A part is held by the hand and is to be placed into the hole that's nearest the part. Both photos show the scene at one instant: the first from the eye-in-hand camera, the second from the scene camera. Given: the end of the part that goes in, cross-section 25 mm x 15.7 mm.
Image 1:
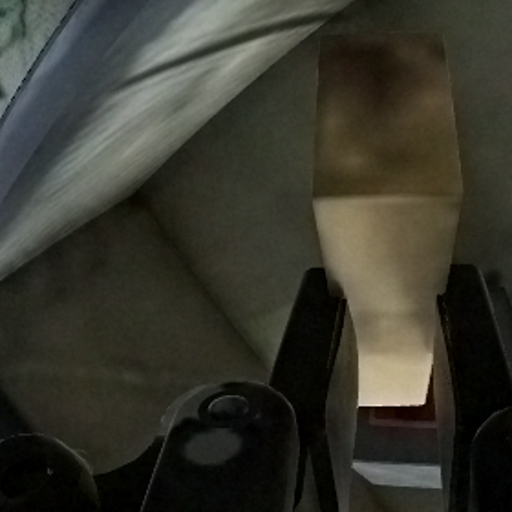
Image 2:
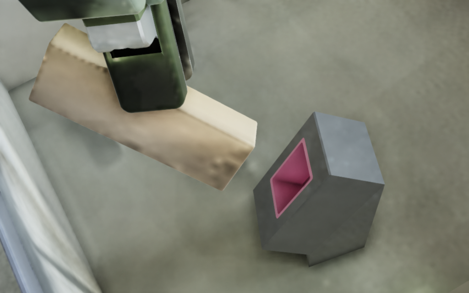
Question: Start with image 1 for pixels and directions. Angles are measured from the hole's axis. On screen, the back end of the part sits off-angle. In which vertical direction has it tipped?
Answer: Down

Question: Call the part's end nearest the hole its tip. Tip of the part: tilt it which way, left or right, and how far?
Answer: 16° to the right

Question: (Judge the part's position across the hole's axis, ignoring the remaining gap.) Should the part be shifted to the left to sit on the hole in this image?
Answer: Yes

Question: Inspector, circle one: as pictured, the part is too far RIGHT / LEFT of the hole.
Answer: Right

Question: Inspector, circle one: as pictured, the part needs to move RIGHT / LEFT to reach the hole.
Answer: Left

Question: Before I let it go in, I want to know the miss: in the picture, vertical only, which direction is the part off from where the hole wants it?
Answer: Down

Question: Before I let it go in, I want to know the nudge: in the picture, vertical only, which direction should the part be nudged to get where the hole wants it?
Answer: Up

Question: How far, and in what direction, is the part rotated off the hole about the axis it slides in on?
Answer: 9 degrees counterclockwise

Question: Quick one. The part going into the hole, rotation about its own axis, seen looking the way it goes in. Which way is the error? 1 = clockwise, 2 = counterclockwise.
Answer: 2

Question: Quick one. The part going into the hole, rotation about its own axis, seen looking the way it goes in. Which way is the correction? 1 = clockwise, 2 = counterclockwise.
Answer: 1
